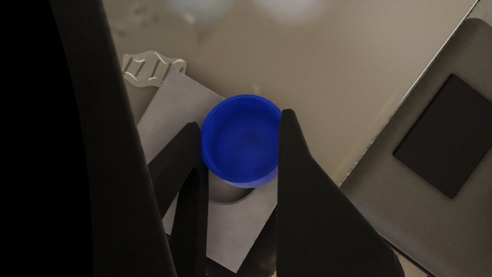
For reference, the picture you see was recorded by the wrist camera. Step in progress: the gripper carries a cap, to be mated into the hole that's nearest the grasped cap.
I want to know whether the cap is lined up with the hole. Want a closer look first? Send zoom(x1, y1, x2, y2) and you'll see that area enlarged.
zoom(150, 50, 340, 240)
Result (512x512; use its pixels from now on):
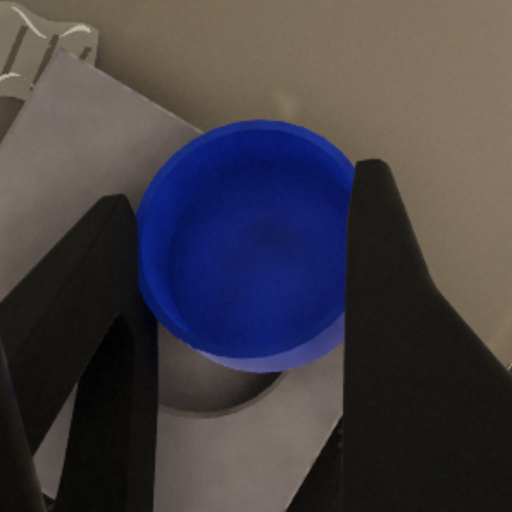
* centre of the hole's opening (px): [200, 310]
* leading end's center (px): [269, 261]
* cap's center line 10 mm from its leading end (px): [252, 238]
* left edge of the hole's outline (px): [91, 310]
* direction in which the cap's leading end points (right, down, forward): [0.22, 0.29, 0.93]

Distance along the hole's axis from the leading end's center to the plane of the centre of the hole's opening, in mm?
Hard to tell from nearly end-on: about 18 to 38 mm. A side view would settle it.
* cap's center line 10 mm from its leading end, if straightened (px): [273, 263]
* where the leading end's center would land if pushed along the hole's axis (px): [262, 256]

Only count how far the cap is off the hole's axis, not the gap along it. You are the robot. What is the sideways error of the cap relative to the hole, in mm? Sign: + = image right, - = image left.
+9.1 mm

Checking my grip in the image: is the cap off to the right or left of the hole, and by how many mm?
Right, 9.1 mm

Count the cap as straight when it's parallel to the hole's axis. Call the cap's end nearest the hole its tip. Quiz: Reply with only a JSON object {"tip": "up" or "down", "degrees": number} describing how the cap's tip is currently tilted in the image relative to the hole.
{"tip": "down", "degrees": 17.3}

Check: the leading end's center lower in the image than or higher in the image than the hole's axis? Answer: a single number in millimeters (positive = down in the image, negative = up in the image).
-7.9

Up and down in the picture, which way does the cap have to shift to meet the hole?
Down
